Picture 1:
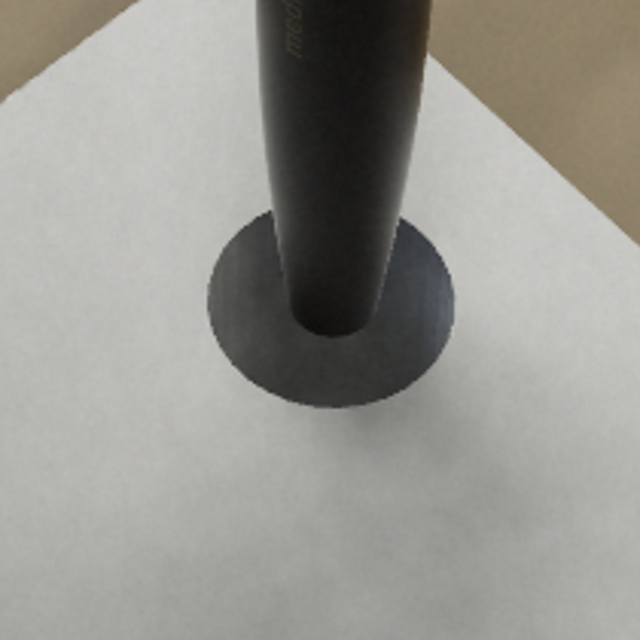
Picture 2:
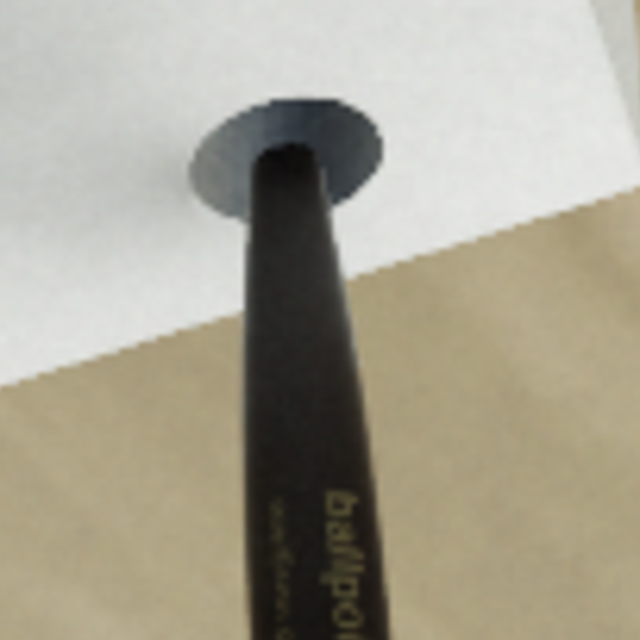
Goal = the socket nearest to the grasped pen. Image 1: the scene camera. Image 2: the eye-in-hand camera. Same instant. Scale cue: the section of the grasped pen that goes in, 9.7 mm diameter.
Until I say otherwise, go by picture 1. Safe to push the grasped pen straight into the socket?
Yes. It's lined up and straight, so guide it straight in.
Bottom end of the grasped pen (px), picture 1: (333, 299)
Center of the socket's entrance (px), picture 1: (331, 301)
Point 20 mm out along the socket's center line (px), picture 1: (343, 113)
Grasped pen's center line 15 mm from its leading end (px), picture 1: (338, 155)
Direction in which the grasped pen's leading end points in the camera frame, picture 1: [-0.02, 0.54, 0.84]
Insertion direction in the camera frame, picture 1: [-0.03, 0.52, 0.85]
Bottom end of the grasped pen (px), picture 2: (284, 167)
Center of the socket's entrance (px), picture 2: (285, 162)
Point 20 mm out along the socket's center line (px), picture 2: (297, 394)
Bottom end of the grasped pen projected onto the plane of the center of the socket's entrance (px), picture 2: (284, 163)
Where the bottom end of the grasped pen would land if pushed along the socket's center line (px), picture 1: (332, 302)
